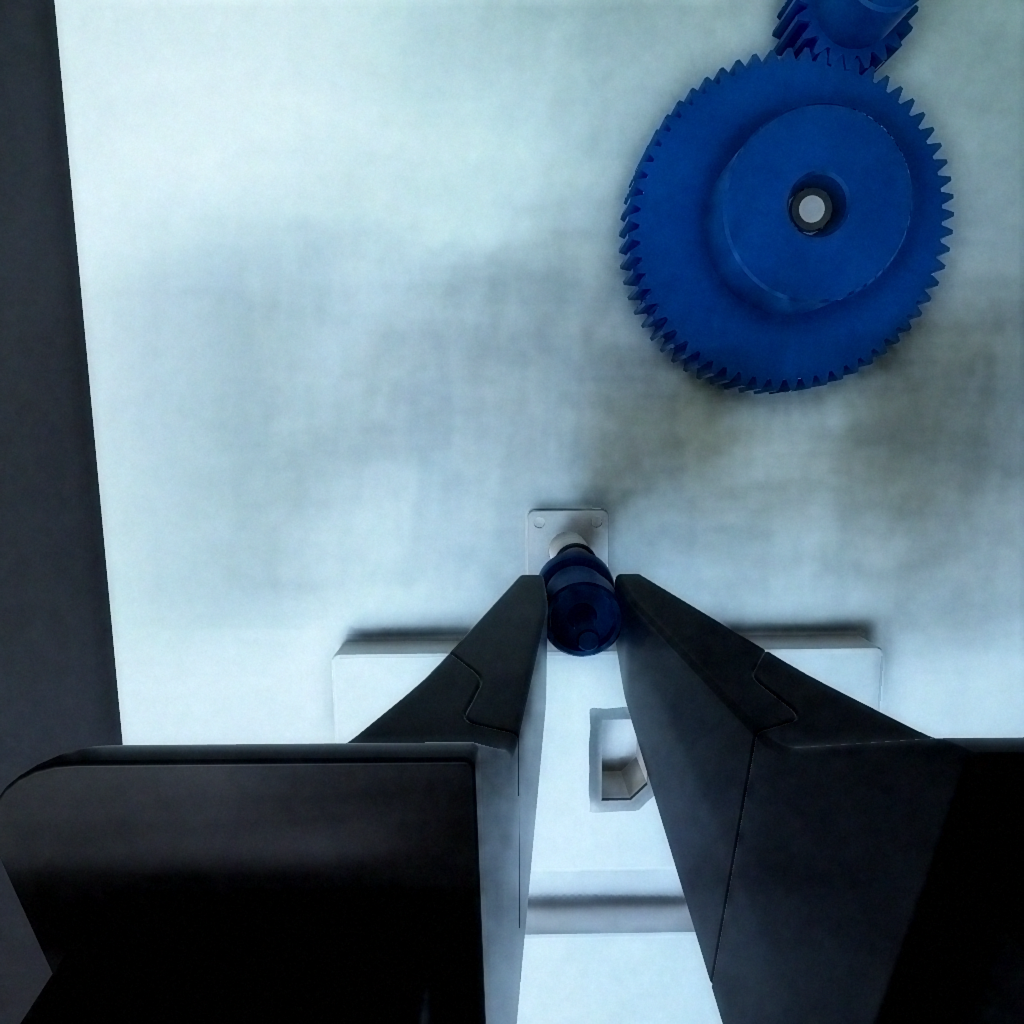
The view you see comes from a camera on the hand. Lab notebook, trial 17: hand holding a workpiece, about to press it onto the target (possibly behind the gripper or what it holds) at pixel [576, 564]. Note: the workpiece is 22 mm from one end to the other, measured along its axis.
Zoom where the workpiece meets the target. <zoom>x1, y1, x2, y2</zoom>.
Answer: <zoom>470, 510, 630, 670</zoom>
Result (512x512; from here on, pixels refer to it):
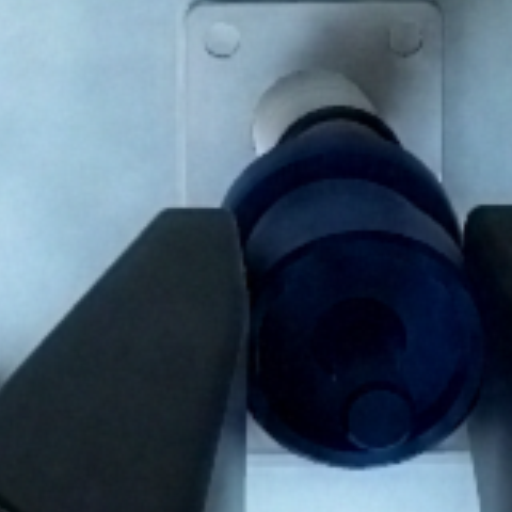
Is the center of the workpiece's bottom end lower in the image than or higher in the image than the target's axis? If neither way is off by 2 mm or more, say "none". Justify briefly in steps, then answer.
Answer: Leading end at (334, 245), target at (339, 175)
Gap along the axis ≈ 1.9 mm
Pushed straight on, it lands at (330, 238)
Its miss has a component of 62.3 px toward the bottom of the picture
Scale that way ≈ 16.25 px/mm
Offset = 62.3 / 16.25 = 3.8 mm
Final answer: lower
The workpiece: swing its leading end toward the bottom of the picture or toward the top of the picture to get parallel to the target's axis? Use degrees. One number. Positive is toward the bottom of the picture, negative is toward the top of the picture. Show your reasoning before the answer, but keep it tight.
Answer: Leading end at (334, 245)
20 mm back along its center line: (373, 396)
If it were straight, that would be at (379, 344)
The difference has a component of 53.7 px toward the bottom of the picture
At about 19.62 px/mm, that's 53.7 / 19.62 = 2.7 mm
Its rear end leans asin(2.7 / 20) = 8° that way, so its leading end points toward the top of the picture
Final answer: +8
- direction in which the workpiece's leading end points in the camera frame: [0.00, -0.26, 0.97]
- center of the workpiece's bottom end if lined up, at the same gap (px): (342, 182)
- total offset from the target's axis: 3.9 mm
